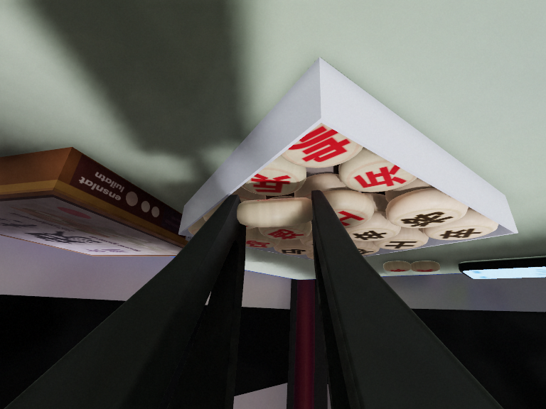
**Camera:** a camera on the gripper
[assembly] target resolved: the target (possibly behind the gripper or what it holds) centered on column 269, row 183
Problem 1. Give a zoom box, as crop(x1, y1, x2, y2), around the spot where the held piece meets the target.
crop(200, 120, 340, 260)
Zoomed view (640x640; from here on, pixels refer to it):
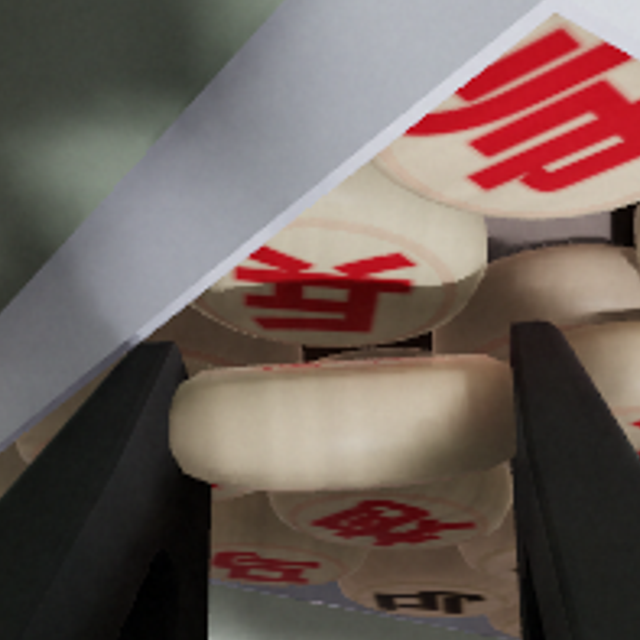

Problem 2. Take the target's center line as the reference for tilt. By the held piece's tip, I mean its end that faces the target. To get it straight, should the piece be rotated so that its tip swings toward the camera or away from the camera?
Away from the camera

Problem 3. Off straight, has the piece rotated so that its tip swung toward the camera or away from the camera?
Toward the camera

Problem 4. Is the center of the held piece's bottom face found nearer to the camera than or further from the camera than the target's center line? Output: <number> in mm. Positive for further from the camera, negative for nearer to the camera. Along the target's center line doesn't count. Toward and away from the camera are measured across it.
-4.5

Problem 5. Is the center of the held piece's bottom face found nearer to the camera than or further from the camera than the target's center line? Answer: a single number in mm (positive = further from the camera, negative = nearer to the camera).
-4.5

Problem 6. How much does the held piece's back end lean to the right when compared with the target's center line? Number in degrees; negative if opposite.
+6.6

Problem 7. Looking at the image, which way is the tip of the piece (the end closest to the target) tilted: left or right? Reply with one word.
left

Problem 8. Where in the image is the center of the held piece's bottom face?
(344, 362)

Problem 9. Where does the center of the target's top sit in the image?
(319, 292)

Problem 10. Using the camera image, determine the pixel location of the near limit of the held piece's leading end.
(358, 365)

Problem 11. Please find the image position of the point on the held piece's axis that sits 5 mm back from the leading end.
(348, 429)

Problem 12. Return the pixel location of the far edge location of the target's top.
(317, 356)

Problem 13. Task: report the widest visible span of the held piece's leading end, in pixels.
341 px

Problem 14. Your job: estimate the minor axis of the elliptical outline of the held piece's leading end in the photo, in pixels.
6 px

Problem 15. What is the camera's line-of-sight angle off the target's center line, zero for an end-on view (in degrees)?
62.4°

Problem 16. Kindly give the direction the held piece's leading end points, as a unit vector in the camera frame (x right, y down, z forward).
[-0.06, -1.00, -0.04]

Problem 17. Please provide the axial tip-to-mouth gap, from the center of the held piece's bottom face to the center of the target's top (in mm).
8.1 mm

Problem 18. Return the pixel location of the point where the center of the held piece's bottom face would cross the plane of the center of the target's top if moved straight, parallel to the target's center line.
(350, 267)
